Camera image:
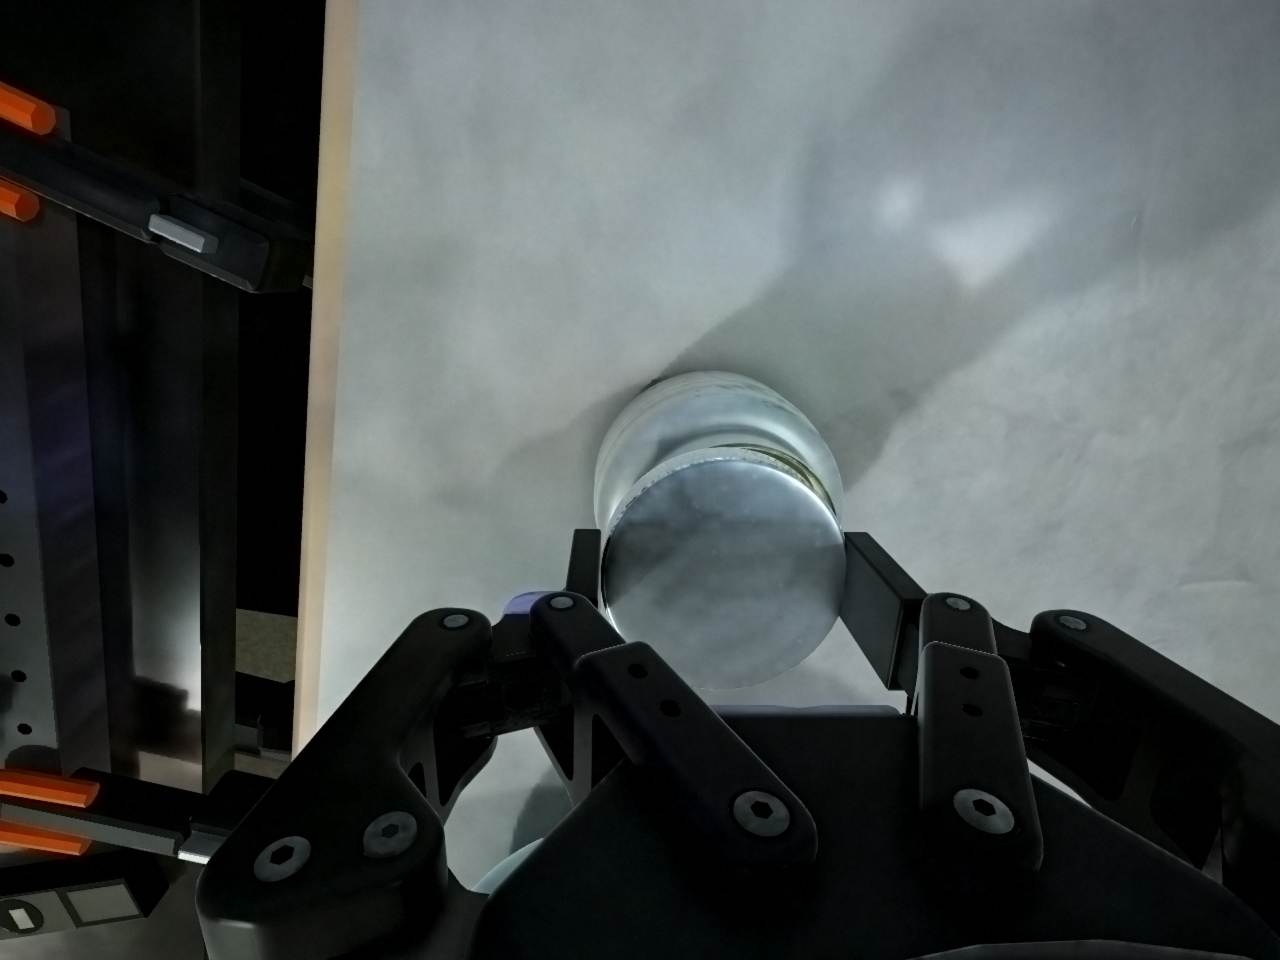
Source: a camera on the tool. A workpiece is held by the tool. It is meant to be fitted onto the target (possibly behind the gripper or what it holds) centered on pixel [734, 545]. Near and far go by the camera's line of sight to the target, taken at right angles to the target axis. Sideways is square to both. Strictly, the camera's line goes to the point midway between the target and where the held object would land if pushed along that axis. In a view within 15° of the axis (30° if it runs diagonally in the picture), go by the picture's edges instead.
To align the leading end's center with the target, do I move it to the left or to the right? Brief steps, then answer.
Leading end at (718,561), target at (734,545)
Gap along the axis ≈ 5.1 mm
Pushed straight on, it lands at (715,553)
Its miss has a component of 20.3 px to the left
Scale that way ≈ 3.59 px/mm
Offset = 20.3 / 3.59 = 5.7 mm
So: right
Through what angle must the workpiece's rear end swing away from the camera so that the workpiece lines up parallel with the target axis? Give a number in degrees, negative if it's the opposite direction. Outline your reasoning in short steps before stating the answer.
Leading end at (718,561)
10 mm back along its center line: (724,576)
If it were straight, that would be at (725,578)
The difference has a component of 2.4 px nearer to the camera
At about 3.48 px/mm, that's 2.4 / 3.48 = 0.7 mm
Its rear end leans asin(0.7 / 10) = 4° that way, so its leading end points further from the camera
So: 4
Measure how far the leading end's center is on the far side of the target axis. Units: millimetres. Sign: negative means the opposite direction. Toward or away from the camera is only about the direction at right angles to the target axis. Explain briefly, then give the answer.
Leading end at (718,561), target at (734,545)
Gap along the axis ≈ 5.1 mm
Pushed straight on, it lands at (715,553)
Its miss has a component of 0.6 px further from the camera
Scale that way ≈ 3.25 px/mm
Offset = 0.6 / 3.25 = 0.2 mm
So: 0.2
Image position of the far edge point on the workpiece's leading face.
(758,658)
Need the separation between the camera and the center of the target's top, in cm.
18.0 cm
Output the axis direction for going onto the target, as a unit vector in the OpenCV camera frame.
[-0.04, -0.31, 0.95]
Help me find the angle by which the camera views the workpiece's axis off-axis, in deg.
23°
